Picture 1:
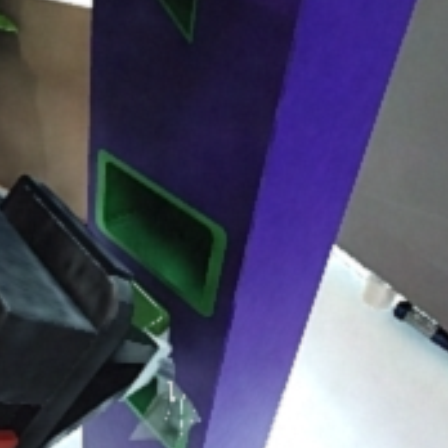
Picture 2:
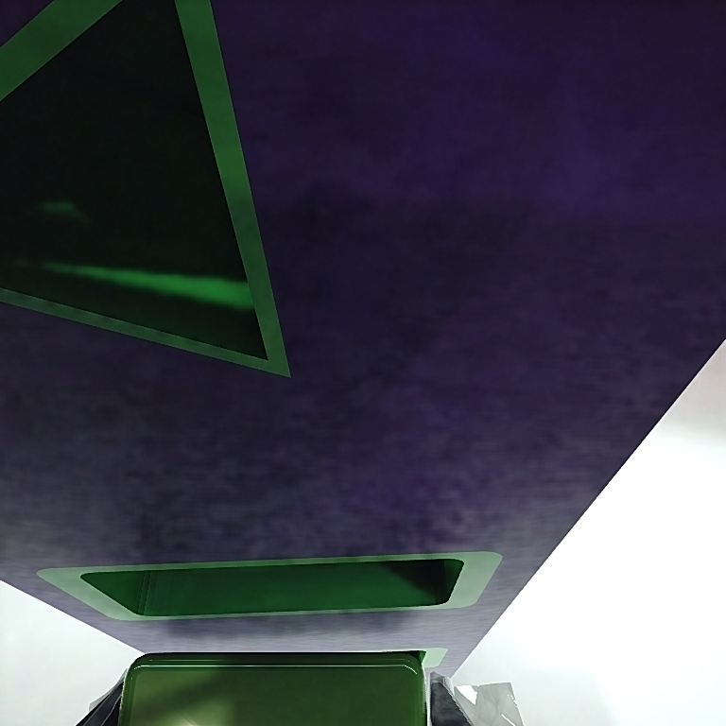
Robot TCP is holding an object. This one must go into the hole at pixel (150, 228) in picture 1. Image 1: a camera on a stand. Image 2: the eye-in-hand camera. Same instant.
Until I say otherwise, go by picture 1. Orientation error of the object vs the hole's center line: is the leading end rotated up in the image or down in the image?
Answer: up
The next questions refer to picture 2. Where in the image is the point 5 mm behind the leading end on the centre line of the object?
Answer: (281, 687)
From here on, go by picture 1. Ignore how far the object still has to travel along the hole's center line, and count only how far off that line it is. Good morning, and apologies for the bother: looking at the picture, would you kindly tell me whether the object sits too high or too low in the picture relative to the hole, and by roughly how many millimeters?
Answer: Too low, by 15 mm
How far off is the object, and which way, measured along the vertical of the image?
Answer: 15 mm toward the bottom
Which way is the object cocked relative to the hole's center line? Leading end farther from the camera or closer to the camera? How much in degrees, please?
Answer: 8° closer
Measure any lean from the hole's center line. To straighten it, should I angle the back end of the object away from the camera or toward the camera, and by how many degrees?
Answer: Toward the camera, 8 degrees
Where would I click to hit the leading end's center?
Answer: (128, 292)
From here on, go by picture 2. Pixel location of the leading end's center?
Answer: (282, 652)
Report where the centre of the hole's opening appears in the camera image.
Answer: (283, 591)
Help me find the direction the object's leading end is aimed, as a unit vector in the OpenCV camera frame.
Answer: [0.00, -0.90, 0.44]
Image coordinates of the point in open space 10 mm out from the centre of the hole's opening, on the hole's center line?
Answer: (279, 675)
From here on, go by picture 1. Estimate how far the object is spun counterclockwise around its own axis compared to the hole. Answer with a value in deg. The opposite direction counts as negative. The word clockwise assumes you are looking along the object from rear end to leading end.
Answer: -3
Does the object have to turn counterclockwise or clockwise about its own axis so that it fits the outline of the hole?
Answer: counterclockwise
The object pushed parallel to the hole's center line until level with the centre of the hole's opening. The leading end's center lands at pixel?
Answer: (138, 288)
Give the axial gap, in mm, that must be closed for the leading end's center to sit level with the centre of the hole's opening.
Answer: 4 mm
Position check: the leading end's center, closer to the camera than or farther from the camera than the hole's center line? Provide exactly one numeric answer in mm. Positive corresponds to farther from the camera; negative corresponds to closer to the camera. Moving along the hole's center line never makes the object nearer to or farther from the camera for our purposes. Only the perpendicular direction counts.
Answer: 18
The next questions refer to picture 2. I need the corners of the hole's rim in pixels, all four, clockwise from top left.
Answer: (72, 573), (466, 557), (446, 605), (140, 617)
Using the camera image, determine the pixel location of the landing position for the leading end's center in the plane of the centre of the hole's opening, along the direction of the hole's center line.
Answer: (283, 627)
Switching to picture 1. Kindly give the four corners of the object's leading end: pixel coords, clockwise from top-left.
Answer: (88, 229), (173, 313), (171, 360), (94, 276)
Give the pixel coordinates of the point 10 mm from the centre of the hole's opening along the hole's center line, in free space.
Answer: (121, 239)
